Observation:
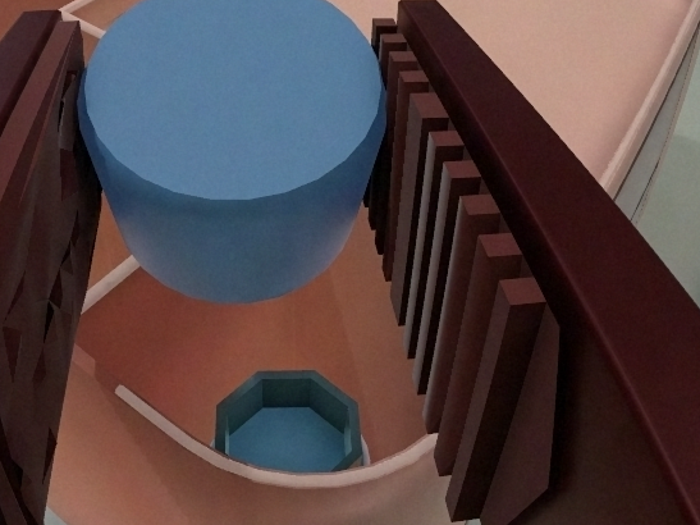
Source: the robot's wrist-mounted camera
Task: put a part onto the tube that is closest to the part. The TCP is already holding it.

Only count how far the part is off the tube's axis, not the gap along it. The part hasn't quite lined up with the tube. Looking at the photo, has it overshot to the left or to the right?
It has overshot to the left.
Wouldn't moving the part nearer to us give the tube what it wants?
Yes
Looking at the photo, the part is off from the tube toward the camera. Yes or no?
No
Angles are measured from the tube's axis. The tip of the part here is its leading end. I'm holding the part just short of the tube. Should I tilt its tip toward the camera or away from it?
Toward the camera.
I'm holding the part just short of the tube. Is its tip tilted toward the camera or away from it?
Away from the camera.
